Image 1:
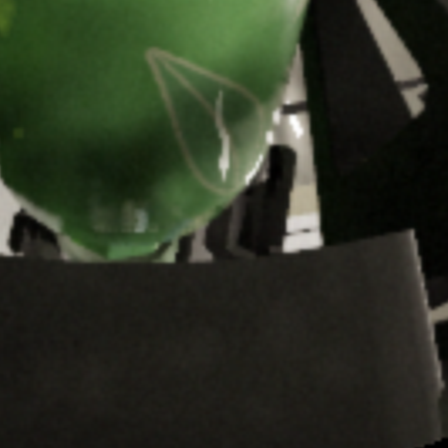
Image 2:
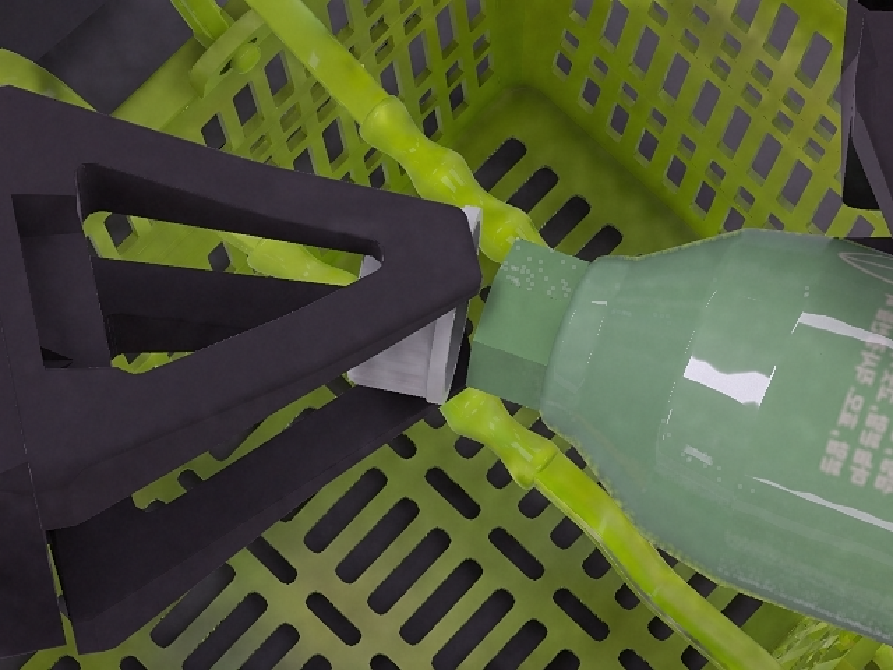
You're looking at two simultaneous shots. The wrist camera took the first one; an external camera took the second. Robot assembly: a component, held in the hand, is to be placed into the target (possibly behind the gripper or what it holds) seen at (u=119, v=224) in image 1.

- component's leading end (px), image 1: (119, 217)
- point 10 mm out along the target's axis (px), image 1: (116, 212)
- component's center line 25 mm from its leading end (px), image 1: (121, 169)
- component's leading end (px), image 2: (496, 313)
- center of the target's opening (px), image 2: (461, 306)
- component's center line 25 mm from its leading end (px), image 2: (642, 363)
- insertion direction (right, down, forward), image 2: [-0.98, -0.19, 0.05]
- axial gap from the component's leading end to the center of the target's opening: 6 mm
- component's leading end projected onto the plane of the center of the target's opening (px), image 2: (461, 306)
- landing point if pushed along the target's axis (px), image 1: (120, 224)
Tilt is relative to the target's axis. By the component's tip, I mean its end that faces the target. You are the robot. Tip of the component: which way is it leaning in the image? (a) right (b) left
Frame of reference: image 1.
b
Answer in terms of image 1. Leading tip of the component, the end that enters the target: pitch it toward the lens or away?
Away
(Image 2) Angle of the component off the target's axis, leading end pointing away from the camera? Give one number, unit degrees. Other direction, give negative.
8
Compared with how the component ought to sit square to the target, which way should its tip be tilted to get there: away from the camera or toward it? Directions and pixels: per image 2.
Toward it
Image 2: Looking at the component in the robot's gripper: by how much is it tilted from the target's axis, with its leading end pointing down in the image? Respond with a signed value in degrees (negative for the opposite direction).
-8
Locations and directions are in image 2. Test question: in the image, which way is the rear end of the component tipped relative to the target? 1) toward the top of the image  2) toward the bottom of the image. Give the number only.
2
